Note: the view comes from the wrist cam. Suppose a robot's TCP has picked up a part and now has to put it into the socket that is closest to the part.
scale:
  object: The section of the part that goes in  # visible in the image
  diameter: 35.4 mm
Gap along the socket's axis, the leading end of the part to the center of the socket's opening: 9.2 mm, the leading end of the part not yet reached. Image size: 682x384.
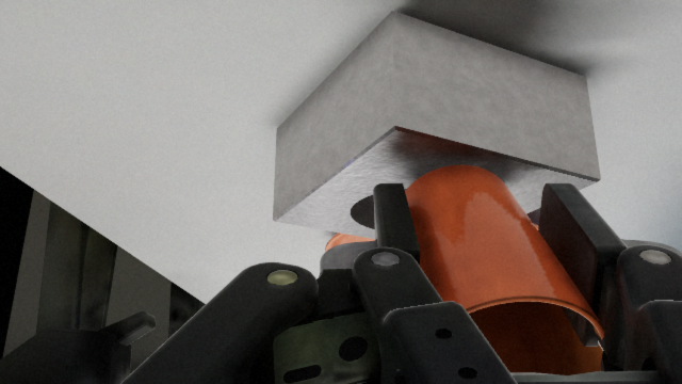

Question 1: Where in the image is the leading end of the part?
(452, 213)
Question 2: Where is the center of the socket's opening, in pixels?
(413, 212)
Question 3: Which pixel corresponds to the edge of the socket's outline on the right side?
(477, 209)
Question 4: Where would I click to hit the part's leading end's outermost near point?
(445, 164)
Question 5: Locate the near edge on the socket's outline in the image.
(410, 188)
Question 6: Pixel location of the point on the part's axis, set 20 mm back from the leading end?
(469, 264)
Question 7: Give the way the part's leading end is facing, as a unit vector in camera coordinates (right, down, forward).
[-0.08, -0.57, 0.82]
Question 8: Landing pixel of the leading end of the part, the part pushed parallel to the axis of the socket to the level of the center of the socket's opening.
(450, 180)
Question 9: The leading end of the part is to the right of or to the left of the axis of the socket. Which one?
right
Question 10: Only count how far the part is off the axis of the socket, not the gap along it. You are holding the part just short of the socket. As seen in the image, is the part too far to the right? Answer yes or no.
Yes
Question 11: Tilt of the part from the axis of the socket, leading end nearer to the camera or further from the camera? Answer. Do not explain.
further
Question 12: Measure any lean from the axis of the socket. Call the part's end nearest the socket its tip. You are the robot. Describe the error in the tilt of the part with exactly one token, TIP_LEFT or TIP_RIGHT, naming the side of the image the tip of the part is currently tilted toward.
TIP_LEFT
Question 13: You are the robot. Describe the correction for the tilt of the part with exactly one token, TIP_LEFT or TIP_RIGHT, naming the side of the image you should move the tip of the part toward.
TIP_RIGHT
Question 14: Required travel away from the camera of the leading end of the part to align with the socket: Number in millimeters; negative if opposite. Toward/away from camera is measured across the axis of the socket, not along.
23
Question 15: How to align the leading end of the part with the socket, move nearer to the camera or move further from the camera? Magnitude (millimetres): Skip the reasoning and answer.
23 mm further
